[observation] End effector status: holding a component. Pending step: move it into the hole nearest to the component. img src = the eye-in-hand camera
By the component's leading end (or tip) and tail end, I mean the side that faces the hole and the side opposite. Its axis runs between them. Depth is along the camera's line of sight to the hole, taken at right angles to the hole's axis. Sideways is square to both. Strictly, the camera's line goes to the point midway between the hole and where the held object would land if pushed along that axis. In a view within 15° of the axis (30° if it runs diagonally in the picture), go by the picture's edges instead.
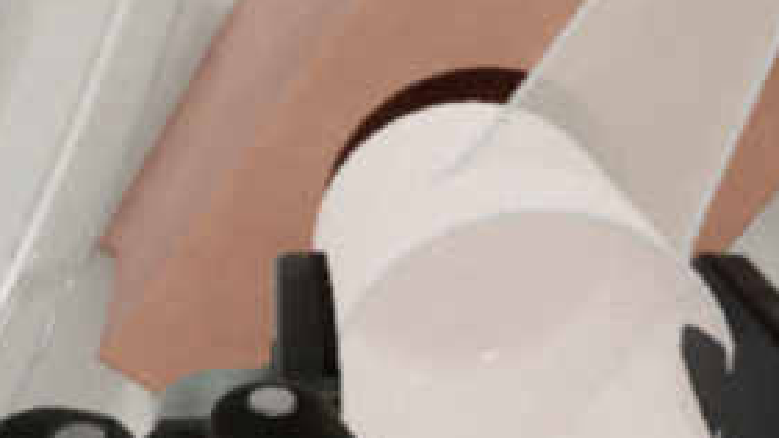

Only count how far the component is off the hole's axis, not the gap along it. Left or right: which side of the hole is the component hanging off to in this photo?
left

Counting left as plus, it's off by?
3.6 mm
